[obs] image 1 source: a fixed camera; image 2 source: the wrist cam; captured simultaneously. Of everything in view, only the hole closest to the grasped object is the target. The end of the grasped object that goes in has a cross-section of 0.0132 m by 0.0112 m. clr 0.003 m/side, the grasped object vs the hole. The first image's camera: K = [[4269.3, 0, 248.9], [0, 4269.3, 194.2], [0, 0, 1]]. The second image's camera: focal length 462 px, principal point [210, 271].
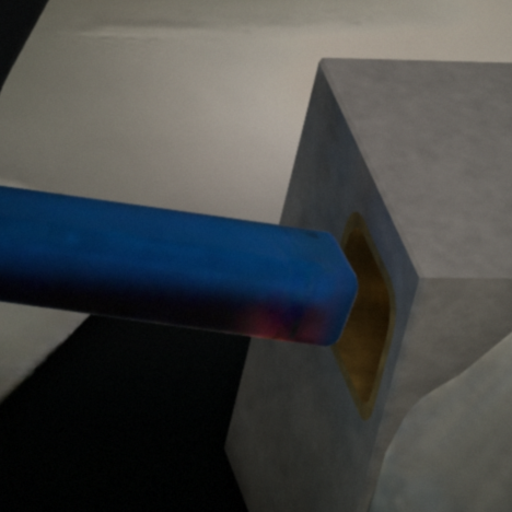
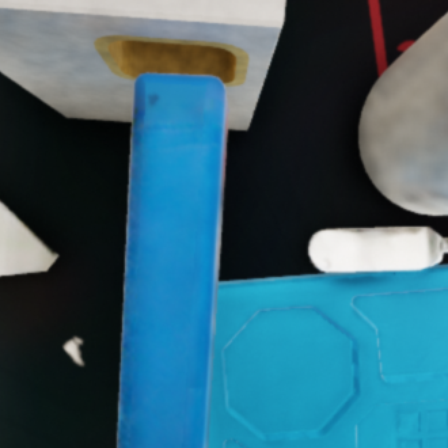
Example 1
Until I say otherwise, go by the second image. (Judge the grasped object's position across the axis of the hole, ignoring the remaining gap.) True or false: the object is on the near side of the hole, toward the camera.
True
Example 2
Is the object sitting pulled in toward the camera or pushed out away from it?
Pulled in toward the camera, 5 mm.
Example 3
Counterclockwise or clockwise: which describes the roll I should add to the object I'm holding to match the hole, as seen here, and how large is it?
Clockwise, 6°.
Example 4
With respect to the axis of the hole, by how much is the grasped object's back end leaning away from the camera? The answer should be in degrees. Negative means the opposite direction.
-9
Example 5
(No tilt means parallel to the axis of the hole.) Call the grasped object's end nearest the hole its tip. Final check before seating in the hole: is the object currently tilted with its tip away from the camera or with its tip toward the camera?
It is tilted with its tip 9° away from the camera.
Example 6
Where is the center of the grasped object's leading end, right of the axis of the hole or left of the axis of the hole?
Right
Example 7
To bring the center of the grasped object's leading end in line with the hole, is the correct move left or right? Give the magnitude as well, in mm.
1 mm left
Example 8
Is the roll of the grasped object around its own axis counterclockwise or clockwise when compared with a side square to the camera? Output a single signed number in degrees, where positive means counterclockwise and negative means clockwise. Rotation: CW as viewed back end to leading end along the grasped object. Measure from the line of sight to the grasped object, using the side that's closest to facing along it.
11
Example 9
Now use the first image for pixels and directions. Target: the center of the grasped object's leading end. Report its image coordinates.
[340, 290]
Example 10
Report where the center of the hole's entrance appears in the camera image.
[359, 313]
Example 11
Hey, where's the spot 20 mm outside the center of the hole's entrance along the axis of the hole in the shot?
[209, 312]
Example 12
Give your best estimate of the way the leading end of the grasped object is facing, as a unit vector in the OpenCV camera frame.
[0.90, 0.13, 0.42]
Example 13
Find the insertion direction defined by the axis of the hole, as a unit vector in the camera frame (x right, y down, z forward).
[0.95, 0.02, 0.31]
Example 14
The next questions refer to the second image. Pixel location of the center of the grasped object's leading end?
[183, 83]
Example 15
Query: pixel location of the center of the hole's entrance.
[174, 64]
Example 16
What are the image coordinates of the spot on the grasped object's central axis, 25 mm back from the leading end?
[174, 253]
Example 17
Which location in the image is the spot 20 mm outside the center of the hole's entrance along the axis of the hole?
[166, 193]
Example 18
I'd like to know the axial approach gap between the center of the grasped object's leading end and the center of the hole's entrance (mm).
4
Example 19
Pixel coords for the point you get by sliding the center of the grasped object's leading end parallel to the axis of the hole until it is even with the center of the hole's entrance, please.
[185, 53]
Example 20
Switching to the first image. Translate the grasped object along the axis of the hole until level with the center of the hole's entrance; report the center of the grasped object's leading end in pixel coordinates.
[372, 290]
